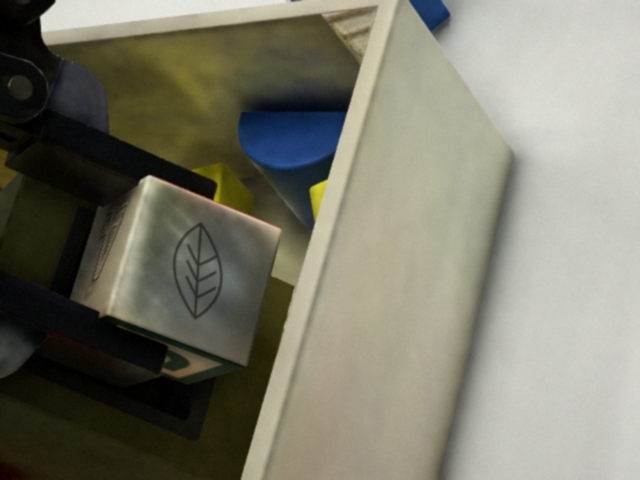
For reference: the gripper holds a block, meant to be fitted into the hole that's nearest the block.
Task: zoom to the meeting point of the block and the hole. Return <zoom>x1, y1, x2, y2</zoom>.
<zoom>0, 100, 380, 480</zoom>
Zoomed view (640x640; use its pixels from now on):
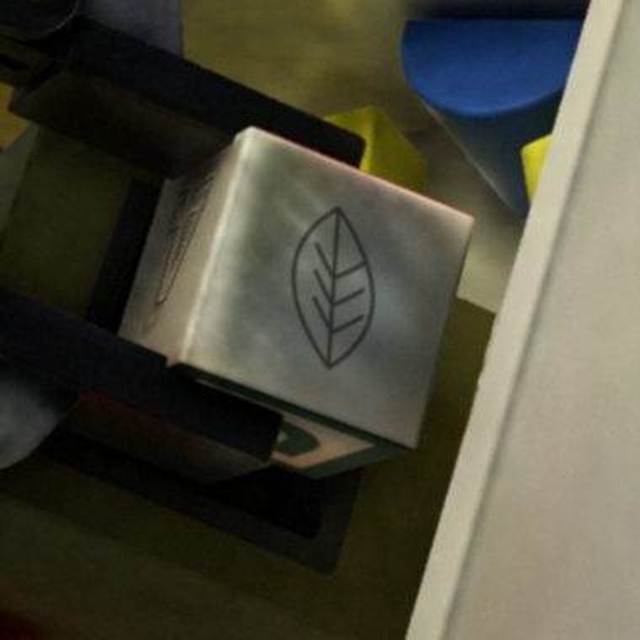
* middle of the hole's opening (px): (231, 375)
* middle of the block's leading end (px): (240, 329)
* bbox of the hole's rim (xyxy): [73, 210, 379, 542]
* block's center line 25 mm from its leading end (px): (321, 294)
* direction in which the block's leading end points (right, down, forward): [-0.46, 0.19, 0.87]
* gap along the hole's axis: 7 mm
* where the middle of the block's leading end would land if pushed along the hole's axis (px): (219, 345)

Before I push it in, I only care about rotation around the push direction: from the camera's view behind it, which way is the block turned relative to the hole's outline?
Counterclockwise

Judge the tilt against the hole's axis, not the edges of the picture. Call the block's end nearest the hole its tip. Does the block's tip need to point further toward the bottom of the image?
Yes

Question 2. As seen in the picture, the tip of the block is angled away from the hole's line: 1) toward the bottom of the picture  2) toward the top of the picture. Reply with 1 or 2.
2

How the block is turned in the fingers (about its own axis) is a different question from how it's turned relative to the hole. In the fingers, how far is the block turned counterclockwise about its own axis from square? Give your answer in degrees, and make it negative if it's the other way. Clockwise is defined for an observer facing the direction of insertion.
1.3

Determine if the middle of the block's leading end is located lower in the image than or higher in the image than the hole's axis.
higher

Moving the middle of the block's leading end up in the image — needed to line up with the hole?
no

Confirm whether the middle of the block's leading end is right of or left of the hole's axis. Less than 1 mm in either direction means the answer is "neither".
left

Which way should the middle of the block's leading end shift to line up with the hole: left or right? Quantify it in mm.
right, 2 mm
